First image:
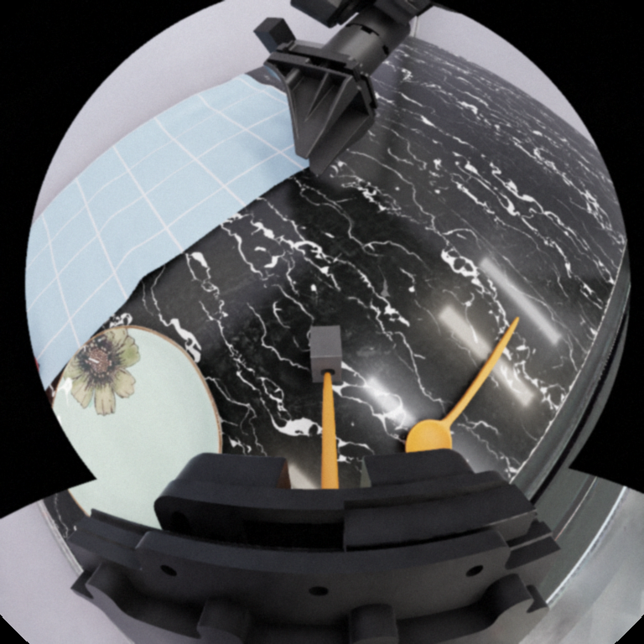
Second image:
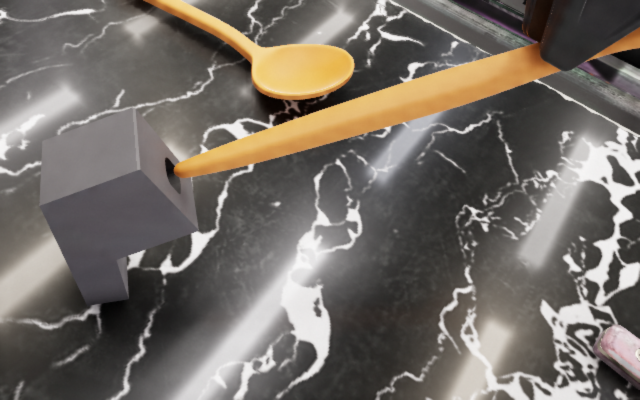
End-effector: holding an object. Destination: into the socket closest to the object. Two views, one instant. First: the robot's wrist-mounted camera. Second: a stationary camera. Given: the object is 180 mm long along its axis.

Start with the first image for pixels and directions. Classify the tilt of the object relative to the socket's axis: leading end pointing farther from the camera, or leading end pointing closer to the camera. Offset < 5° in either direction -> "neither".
neither
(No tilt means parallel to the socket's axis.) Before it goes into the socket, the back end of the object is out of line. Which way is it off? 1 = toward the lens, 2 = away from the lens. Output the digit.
2
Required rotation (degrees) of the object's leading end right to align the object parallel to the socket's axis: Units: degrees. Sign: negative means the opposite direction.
-1
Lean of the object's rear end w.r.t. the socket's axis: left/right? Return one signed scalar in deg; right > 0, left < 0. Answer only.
-1
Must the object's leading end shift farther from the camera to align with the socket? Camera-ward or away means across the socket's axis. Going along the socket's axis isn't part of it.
Yes
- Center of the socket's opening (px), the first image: (327, 372)
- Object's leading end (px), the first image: (327, 372)
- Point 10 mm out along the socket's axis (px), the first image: (328, 385)
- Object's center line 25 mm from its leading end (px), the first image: (328, 407)
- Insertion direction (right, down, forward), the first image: [-0.02, -0.75, 0.66]
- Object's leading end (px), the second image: (174, 172)
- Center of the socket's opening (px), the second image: (173, 175)
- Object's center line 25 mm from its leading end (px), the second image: (265, 144)
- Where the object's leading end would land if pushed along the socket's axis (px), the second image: (170, 173)
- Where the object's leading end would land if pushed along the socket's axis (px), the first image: (327, 371)
